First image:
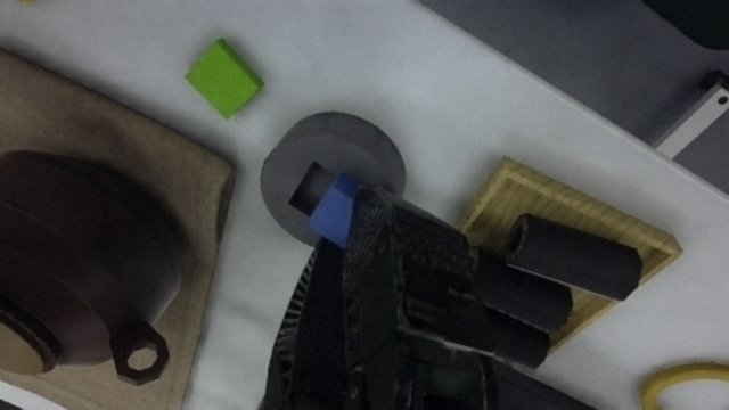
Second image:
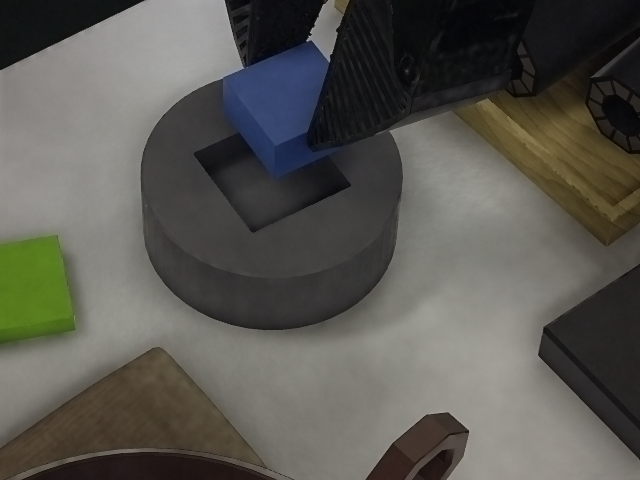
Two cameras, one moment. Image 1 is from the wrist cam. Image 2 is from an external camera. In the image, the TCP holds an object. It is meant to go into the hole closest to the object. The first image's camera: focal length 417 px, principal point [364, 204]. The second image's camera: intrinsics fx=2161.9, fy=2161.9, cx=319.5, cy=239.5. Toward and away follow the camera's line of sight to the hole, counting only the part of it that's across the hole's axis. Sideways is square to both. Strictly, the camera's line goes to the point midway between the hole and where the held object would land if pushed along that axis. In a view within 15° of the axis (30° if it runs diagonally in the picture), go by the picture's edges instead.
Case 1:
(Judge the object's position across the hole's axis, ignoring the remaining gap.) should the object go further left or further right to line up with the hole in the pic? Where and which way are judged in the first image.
further left
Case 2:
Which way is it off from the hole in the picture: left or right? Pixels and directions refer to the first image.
Right
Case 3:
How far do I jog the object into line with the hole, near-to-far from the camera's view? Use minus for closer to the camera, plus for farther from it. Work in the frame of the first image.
+5 mm
